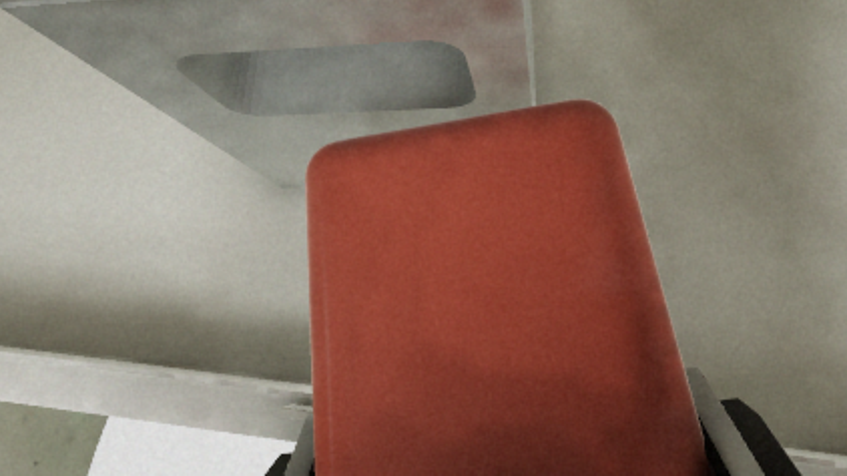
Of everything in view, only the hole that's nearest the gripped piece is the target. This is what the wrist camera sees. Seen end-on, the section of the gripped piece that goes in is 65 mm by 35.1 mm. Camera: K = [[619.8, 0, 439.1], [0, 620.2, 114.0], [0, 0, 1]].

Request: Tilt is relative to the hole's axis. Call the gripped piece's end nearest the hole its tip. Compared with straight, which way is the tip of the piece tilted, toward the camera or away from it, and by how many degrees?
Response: Away from the camera, 5°

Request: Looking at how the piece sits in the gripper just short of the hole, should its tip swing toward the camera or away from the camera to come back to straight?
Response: Its tip should swing 5° toward the camera.

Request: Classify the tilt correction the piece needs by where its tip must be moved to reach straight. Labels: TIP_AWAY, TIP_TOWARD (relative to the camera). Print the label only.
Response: TIP_TOWARD

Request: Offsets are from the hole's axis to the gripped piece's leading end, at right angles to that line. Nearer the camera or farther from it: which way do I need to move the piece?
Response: Farther from it.

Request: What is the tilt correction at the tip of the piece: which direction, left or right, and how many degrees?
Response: Right, 8°

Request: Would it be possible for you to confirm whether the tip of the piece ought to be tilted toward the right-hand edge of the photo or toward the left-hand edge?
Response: It ought to be tilted toward the right-hand edge.

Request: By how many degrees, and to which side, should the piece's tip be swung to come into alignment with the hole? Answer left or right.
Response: 8 degrees, right

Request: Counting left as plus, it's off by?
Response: -30 mm
